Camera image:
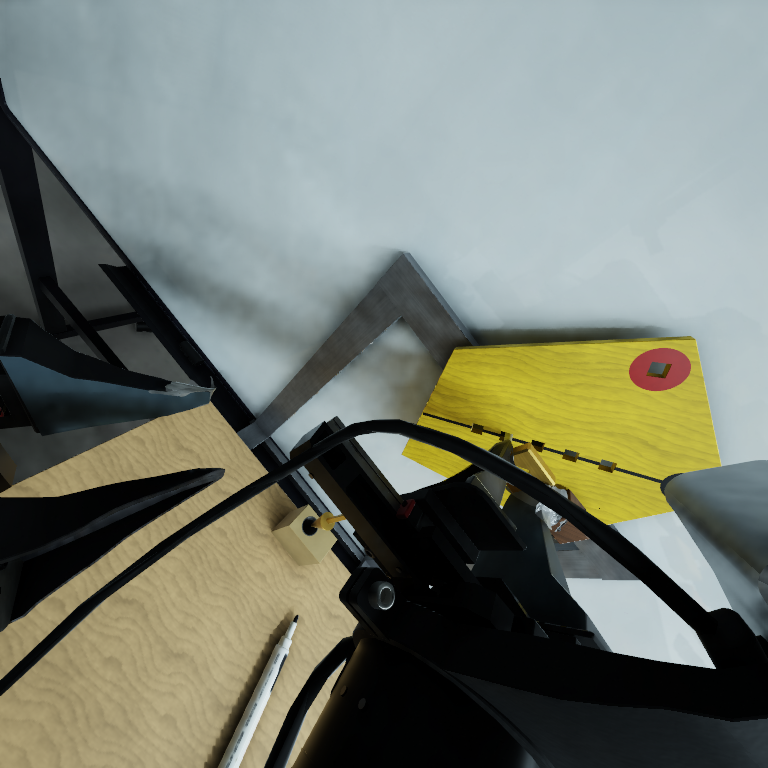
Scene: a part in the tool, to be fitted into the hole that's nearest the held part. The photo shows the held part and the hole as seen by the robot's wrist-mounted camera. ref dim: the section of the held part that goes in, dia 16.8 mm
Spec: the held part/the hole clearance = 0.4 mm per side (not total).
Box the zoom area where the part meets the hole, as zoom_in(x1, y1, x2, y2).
zoom_in(270, 490, 370, 590)
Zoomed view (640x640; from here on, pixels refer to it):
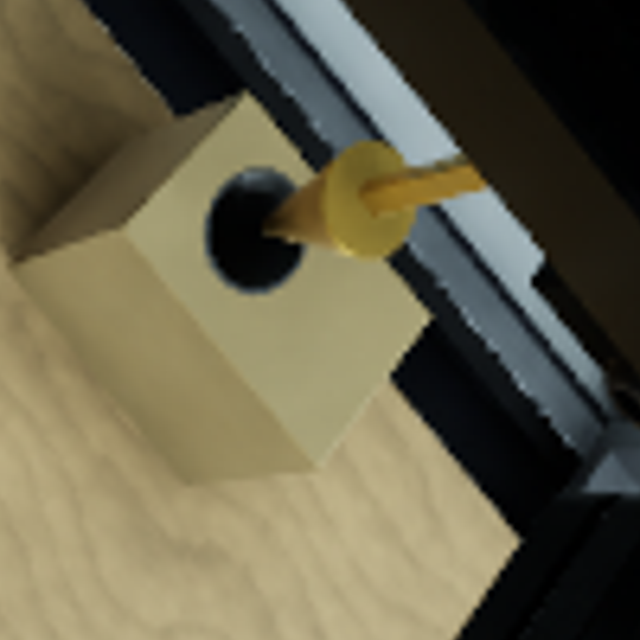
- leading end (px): [266, 226]
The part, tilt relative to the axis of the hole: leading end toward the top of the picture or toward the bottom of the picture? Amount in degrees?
up, 1.0°
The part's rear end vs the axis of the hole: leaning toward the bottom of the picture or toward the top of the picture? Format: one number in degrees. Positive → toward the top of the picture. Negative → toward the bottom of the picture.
-1.0
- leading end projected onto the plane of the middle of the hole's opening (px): [245, 233]
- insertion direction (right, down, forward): [-0.61, 0.46, 0.64]
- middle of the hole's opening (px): [257, 230]
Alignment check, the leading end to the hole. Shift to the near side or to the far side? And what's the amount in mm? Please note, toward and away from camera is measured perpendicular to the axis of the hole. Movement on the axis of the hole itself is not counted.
far side, 2.3 mm
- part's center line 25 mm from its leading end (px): [341, 206]
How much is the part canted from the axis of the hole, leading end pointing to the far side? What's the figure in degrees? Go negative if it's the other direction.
-1.2
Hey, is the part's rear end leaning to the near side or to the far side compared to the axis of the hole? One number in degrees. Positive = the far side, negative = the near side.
1.2
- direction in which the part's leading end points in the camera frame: [-0.63, 0.44, 0.64]
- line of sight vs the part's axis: 27.7°
